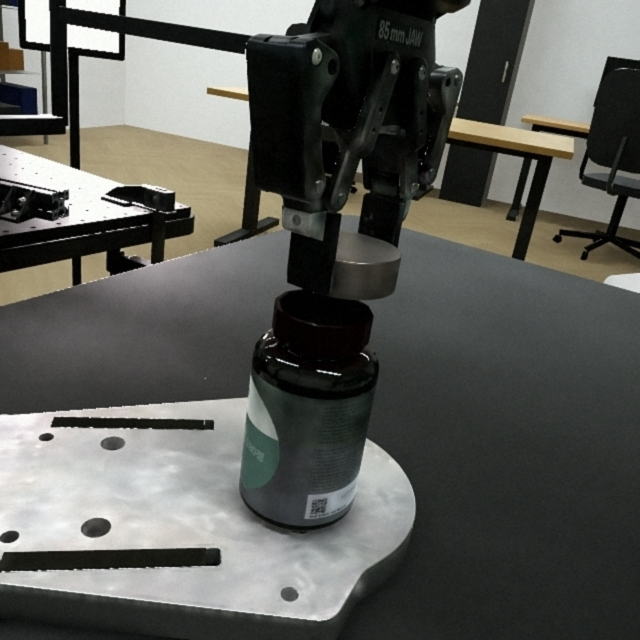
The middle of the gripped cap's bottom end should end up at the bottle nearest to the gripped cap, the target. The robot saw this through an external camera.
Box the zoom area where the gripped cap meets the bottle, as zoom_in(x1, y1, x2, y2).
zoom_in(220, 180, 410, 370)
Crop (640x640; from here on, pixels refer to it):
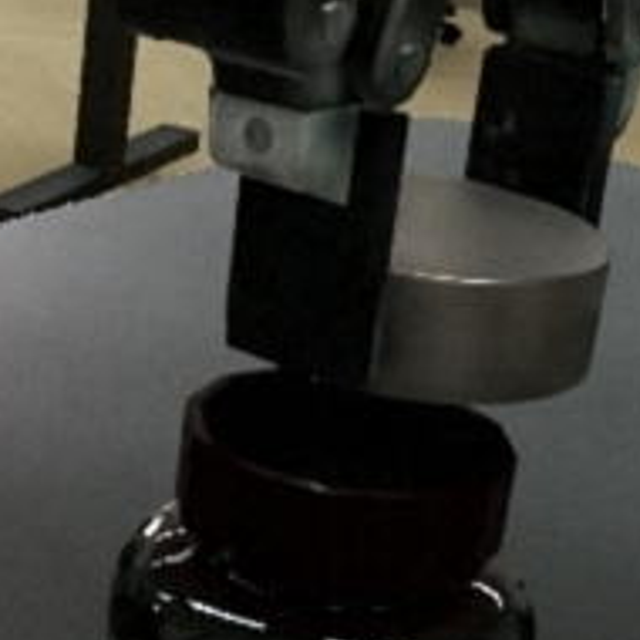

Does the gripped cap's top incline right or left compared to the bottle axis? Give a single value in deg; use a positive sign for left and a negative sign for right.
0.2

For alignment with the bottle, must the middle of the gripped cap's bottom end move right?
no

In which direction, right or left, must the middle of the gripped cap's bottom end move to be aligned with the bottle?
left

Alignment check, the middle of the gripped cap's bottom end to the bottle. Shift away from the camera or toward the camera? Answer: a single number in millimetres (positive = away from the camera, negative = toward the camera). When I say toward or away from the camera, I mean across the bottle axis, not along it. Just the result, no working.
-13.2

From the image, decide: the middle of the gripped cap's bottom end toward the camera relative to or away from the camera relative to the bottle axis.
away
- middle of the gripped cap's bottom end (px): (407, 336)
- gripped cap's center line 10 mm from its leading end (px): (417, 271)
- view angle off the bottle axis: 68.2 degrees
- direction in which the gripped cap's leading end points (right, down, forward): [-0.13, 0.91, 0.38]
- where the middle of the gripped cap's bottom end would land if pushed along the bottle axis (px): (396, 401)
